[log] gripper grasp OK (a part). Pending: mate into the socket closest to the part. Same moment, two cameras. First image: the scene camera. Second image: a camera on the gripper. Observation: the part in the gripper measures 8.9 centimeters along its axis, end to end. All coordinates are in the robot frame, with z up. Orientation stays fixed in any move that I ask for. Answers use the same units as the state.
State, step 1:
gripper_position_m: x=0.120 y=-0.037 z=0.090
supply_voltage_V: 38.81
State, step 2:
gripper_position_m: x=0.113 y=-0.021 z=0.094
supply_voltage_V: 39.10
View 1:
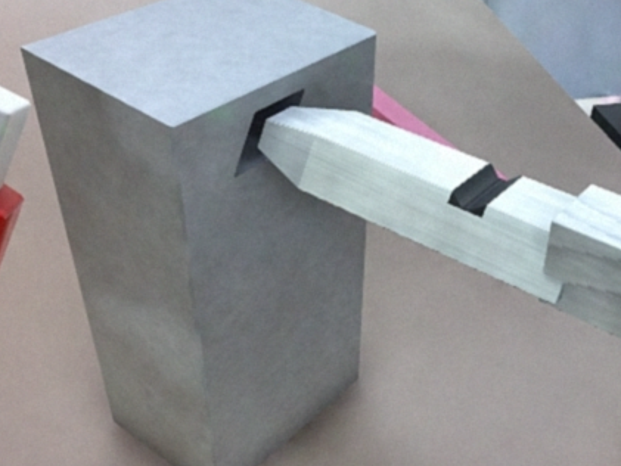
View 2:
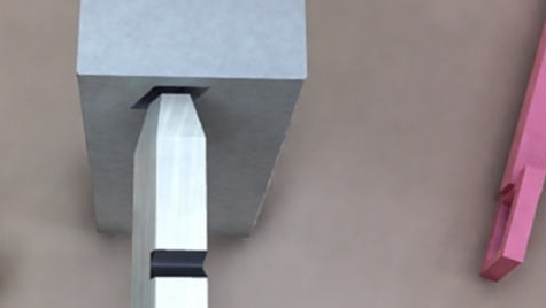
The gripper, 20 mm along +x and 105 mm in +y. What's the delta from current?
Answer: x=0.020 y=0.105 z=0.000
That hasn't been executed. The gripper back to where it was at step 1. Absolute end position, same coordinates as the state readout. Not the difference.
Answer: x=0.120 y=-0.037 z=0.090
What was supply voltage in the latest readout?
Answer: 39.10 V
